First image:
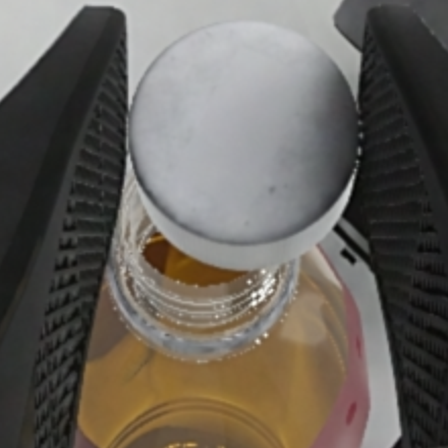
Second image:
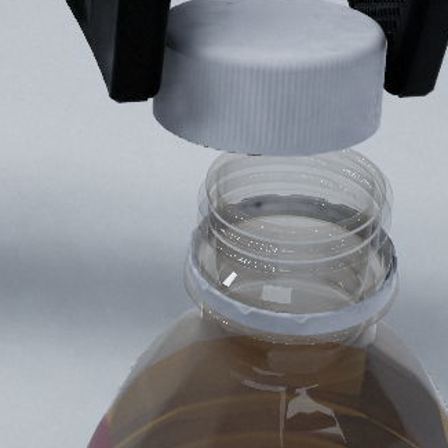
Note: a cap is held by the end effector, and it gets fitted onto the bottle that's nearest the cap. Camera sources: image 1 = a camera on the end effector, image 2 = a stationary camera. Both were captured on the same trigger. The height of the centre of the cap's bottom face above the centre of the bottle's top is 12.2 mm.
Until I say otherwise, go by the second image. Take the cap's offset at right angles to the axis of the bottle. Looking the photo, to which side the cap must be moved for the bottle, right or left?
Right

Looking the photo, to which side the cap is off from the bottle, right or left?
Left

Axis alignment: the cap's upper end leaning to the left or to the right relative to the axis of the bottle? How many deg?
0 deg

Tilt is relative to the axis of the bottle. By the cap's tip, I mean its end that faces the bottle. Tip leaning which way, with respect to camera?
Toward the camera.

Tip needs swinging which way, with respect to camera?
Away from the camera.

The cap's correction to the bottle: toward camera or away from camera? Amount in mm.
Away from camera, 3.6 mm.

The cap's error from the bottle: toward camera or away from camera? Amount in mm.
Toward camera, 3.6 mm.
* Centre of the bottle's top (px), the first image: [202, 211]
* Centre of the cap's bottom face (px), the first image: [244, 156]
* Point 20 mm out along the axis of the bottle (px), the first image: [204, 139]
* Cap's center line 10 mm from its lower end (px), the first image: [243, 128]
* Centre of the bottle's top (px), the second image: [297, 179]
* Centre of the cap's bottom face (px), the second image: [266, 114]
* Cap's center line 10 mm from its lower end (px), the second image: [269, 42]
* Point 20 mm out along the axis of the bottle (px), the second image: [304, 51]
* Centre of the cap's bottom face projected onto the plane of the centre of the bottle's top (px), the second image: [262, 192]
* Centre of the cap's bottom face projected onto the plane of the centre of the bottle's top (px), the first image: [240, 198]

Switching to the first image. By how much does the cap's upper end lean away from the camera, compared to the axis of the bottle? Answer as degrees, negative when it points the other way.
-9

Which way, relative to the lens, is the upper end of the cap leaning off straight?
Toward the lens
